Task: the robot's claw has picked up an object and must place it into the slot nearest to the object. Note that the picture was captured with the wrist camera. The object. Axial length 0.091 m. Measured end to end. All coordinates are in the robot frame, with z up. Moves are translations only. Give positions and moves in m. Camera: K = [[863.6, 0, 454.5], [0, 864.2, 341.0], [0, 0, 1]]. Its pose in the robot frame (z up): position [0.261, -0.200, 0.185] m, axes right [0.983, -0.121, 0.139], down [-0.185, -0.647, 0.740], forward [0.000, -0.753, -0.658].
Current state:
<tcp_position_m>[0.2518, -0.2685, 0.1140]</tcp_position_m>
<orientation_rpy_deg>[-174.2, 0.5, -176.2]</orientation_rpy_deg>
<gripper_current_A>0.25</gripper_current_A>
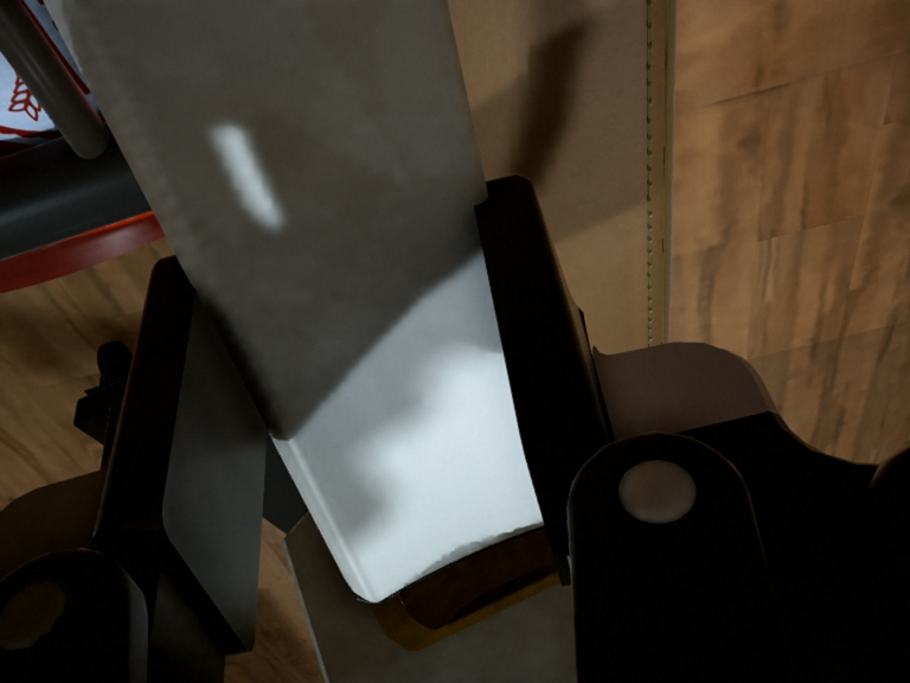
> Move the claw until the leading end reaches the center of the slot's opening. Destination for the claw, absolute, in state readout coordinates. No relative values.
[0.2596, -0.2739, 0.1130]
